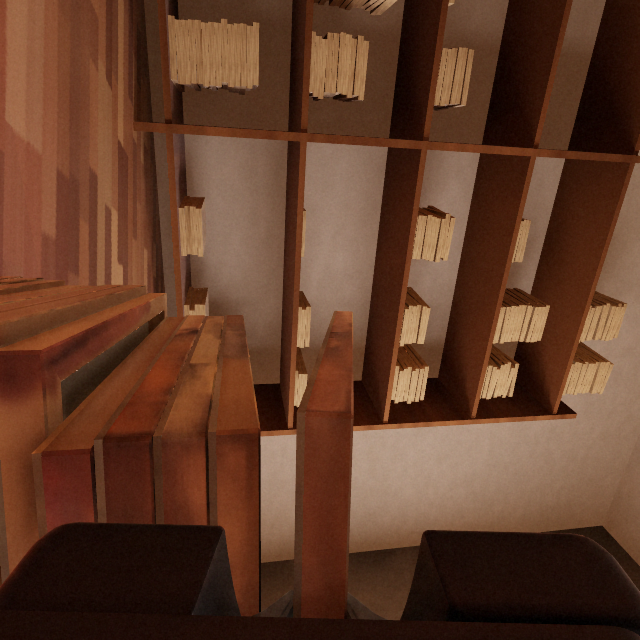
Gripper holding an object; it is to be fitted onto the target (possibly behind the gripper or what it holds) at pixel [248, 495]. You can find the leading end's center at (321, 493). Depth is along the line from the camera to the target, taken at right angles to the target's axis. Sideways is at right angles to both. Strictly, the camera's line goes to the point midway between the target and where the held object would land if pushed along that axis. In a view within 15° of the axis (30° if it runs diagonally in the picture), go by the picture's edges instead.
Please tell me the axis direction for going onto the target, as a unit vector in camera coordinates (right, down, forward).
[-0.98, 0.01, -0.19]
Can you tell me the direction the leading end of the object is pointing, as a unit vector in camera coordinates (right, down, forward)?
[-1.00, -0.03, 0.07]
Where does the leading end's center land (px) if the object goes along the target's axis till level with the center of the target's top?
(249, 499)
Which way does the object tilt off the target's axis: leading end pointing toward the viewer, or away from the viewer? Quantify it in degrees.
away, 13°
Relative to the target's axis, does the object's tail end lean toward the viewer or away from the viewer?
toward
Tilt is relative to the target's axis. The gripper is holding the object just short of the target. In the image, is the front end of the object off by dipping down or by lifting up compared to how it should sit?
up
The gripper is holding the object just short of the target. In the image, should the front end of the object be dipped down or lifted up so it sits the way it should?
down
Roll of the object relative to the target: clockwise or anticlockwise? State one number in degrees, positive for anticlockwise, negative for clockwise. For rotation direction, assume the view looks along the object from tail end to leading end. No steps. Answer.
-1
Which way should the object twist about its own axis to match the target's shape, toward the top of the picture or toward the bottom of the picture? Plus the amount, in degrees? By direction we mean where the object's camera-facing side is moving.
down, 1°
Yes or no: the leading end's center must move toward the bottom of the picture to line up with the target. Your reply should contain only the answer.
no
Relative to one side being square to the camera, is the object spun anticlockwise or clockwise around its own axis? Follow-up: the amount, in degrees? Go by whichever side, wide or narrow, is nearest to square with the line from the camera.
anticlockwise, 28°
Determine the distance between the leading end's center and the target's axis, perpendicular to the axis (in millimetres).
19 mm
